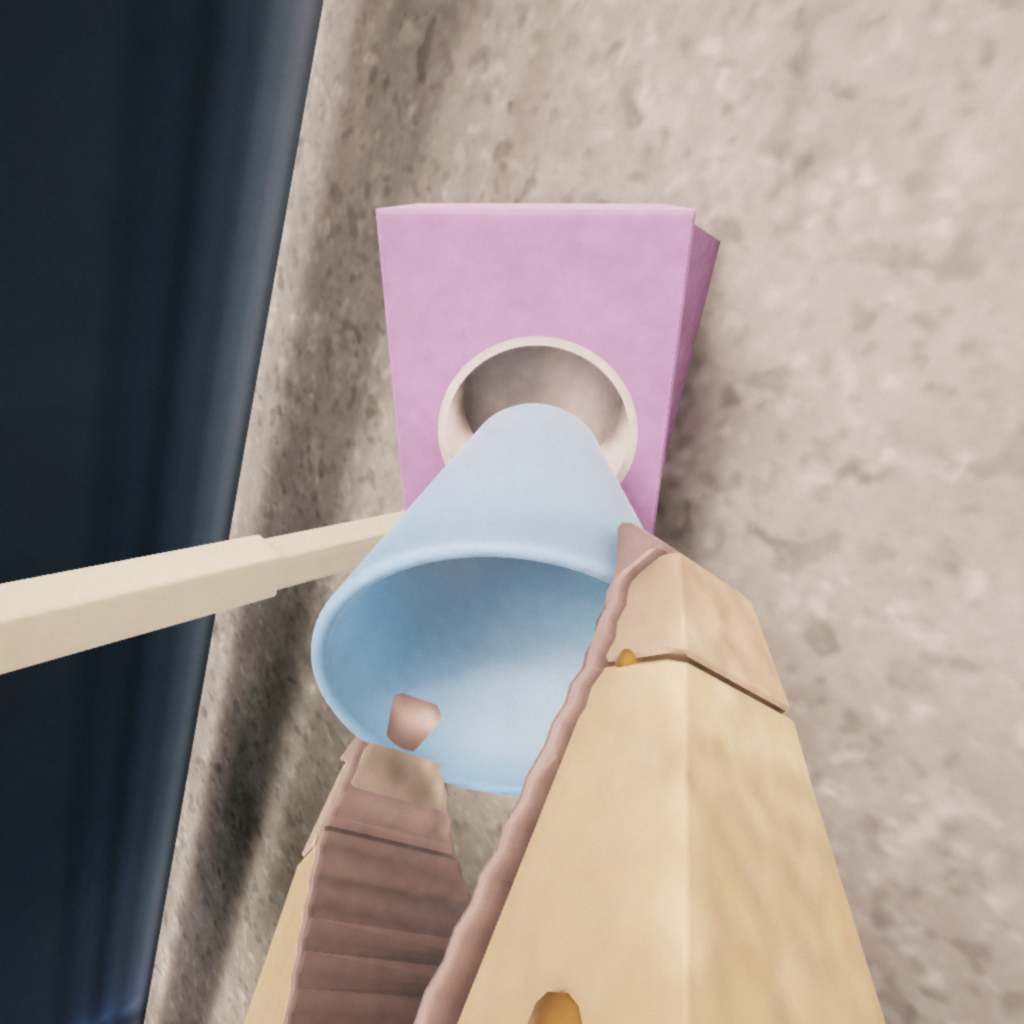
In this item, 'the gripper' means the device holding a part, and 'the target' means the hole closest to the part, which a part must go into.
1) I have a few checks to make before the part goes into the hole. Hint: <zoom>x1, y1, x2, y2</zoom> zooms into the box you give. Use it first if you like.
<zoom>290, 190, 910, 810</zoom>
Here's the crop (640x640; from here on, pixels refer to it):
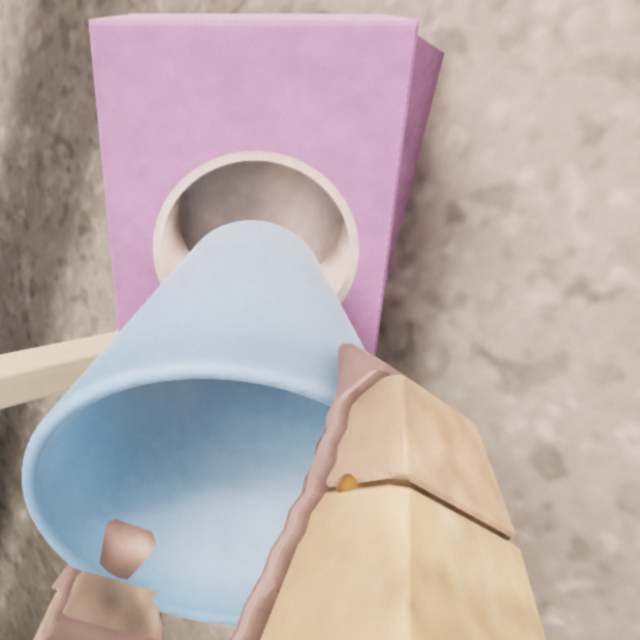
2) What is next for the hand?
Swing the part's tail end 9° toward the camera, pivoting on its leading end. Move the part 5.1 mm toward the camera. Then push it straight in.
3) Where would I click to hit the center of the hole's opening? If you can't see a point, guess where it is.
[254, 255]
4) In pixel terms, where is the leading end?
[253, 276]
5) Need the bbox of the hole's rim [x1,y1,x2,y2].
[161, 160, 349, 338]
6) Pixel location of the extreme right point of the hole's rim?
[348, 265]
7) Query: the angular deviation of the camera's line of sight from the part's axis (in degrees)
33°
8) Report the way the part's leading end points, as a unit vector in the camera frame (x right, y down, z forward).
[0.10, -0.61, 0.78]
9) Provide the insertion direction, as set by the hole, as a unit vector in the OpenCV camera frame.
[0.08, -0.48, 0.88]
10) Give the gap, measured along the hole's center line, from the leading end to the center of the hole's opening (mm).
5.1 mm
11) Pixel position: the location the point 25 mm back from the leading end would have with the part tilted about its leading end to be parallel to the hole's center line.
[249, 311]
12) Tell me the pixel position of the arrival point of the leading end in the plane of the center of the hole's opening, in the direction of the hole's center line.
[254, 270]
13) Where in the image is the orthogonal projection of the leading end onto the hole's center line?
[253, 261]
